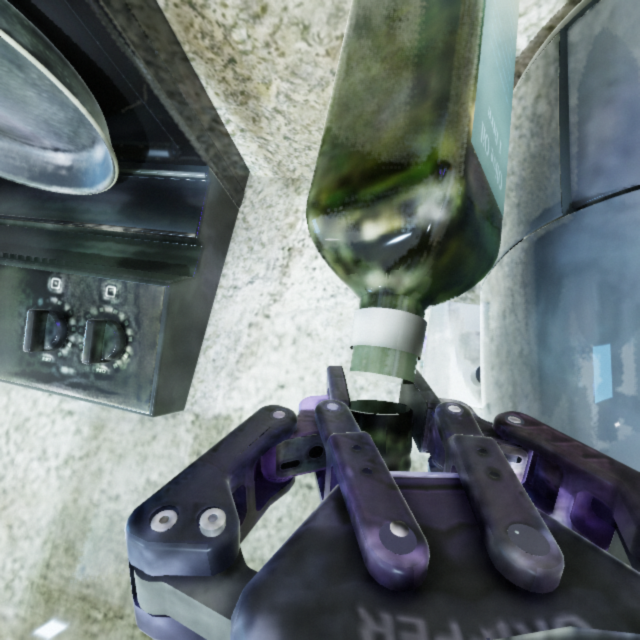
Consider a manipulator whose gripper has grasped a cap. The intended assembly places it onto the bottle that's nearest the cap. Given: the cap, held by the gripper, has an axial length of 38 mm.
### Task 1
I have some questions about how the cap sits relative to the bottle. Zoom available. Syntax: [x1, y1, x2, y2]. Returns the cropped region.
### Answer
[320, 340, 430, 450]
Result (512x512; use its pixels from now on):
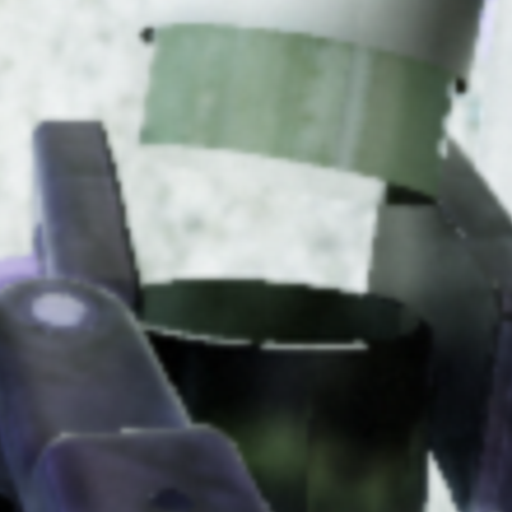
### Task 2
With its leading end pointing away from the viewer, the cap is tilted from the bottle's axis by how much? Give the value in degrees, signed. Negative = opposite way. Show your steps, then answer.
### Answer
If it were straight, the cap would be seen about 89° from end-on
It's seen about 101° from end-on
Its rear end leans 101 - 89 = 12° away from the viewer, so its leading end points toward the viewer
=> -12
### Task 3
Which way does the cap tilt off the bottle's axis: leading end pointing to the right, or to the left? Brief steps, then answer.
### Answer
Leading end at (262,309)
10 mm back along its center line: (259,418)
If it were straight, that would be at (245,419)
The difference has a component of 13.2 px to the right
At about 11.1 px/mm, that's 13.2 / 11.1 = 1.2 mm
Its rear end leans asin(1.2 / 10) = 7° that way, so its leading end points to the left
=> Left
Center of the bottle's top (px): (283,176)
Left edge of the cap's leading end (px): (98,297)
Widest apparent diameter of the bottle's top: 307 px
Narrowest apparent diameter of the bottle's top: 31 px
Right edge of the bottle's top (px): (438,204)
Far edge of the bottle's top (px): (281,190)
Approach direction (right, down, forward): [0.19, -0.95, 0.23]
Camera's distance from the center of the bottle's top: 15.3 cm
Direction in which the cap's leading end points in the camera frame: [0.04, -1.00, 0.03]
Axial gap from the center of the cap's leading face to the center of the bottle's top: 11.8 mm
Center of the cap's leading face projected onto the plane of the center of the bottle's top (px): (281,182)
